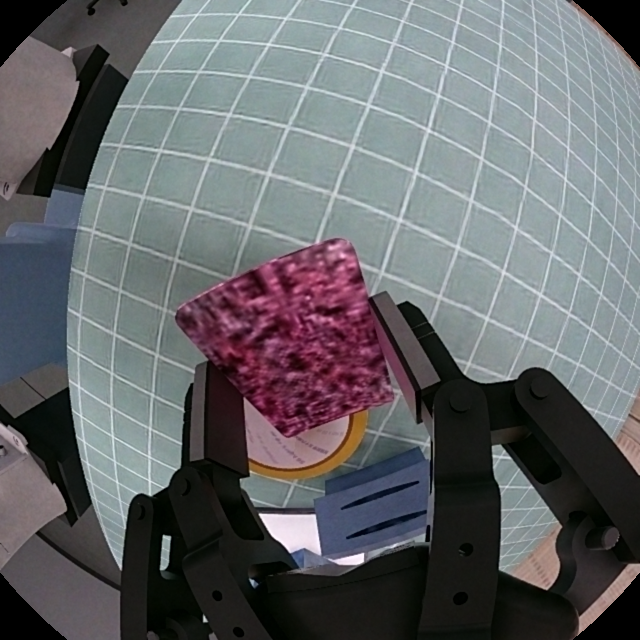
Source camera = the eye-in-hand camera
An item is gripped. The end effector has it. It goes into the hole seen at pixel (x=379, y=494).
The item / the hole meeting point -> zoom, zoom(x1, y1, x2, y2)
zoom(140, 200, 500, 560)
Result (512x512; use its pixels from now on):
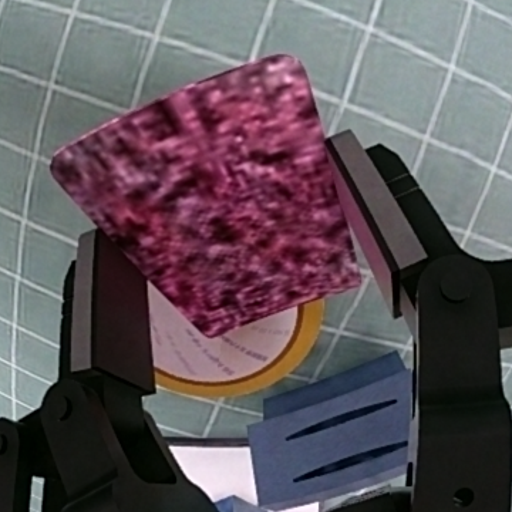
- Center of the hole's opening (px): (339, 419)
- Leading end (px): (283, 312)
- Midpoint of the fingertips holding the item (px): (223, 217)
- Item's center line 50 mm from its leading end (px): (227, 221)
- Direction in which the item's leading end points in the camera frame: [0.32, 0.70, 0.64]
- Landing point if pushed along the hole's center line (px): (341, 399)

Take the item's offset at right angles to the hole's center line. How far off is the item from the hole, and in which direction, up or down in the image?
11 mm up

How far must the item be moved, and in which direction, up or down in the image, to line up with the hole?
11 mm down

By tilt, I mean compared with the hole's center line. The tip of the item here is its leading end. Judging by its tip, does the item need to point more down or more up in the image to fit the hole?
down

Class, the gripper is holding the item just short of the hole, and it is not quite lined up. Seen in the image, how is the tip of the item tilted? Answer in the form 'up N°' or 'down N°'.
up 9°

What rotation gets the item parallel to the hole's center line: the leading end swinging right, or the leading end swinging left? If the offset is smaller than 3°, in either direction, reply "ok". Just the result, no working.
Right
